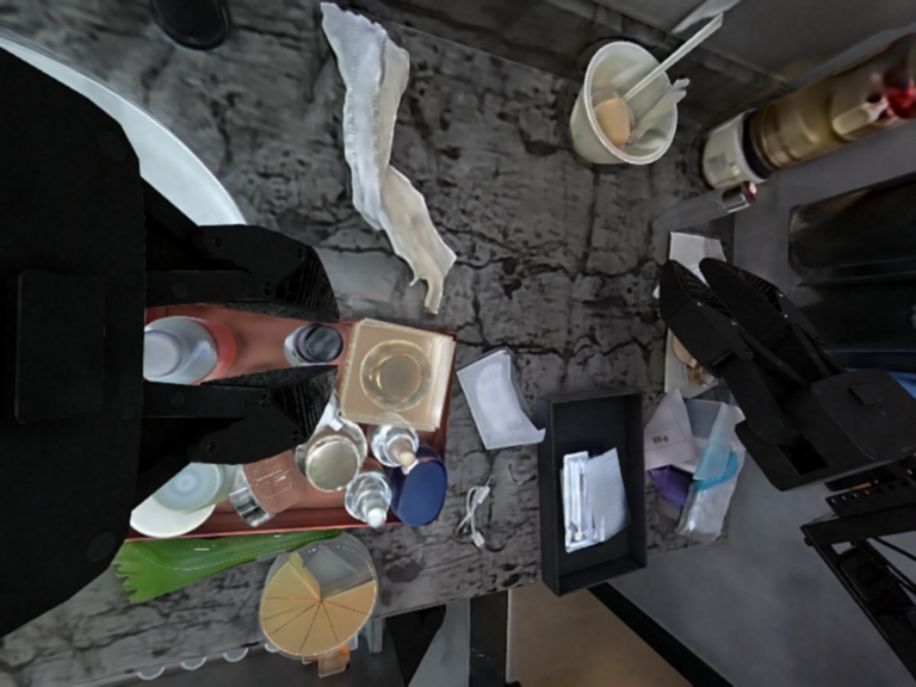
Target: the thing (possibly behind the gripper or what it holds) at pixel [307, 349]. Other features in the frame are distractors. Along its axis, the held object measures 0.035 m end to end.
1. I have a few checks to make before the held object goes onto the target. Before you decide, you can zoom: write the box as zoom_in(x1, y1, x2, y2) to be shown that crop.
zoom_in(260, 290, 380, 410)
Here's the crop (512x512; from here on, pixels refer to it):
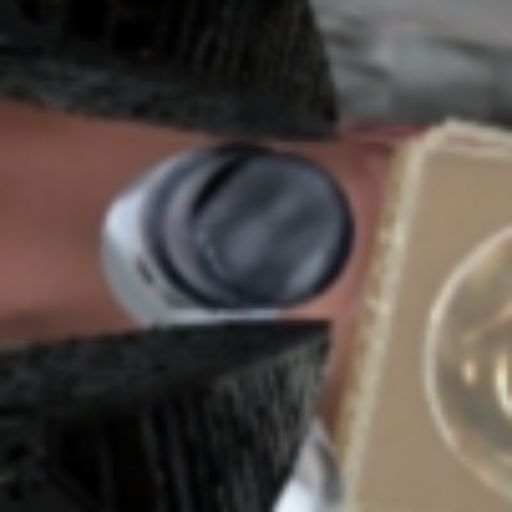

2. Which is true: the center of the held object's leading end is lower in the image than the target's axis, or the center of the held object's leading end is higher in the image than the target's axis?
higher

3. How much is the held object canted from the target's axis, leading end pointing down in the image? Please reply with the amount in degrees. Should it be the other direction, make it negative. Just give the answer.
-1

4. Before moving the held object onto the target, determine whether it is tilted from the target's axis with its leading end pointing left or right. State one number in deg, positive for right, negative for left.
-9

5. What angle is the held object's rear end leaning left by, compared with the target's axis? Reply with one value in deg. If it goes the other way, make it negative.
-9

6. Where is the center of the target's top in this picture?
[201, 253]

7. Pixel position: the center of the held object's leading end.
[222, 226]

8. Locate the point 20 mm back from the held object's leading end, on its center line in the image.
[251, 229]

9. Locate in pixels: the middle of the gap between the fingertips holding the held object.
[299, 230]

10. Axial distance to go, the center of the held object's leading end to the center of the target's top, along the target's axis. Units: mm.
Hard to tell from nearly end-on: probably 0 to 15 mm. A look from the side would settle it.

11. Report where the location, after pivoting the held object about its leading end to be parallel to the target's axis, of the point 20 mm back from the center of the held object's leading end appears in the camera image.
[222, 227]

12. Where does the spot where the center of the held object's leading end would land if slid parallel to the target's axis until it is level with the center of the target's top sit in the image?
[223, 225]
